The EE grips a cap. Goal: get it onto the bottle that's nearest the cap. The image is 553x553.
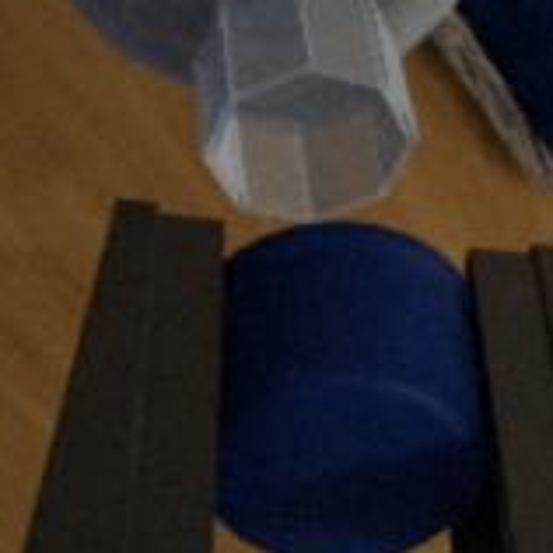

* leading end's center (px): (334, 335)
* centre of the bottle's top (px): (311, 148)
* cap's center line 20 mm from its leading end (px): (341, 463)
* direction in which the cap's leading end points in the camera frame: [-0.07, -0.67, 0.74]
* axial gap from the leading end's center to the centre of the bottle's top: 30 mm
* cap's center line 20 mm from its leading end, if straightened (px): (357, 476)

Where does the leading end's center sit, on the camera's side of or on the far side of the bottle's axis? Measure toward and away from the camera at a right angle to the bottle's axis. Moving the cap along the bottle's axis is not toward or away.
far side

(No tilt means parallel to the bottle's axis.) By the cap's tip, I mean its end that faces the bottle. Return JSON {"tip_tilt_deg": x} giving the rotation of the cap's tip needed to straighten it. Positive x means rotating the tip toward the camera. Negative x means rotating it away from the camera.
{"tip_tilt_deg": 7}

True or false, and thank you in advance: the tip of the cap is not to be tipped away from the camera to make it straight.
True

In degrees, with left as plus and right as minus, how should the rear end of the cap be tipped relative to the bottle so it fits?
-4°

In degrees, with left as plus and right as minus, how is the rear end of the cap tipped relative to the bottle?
+4°
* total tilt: 8°
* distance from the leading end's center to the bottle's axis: 2 mm
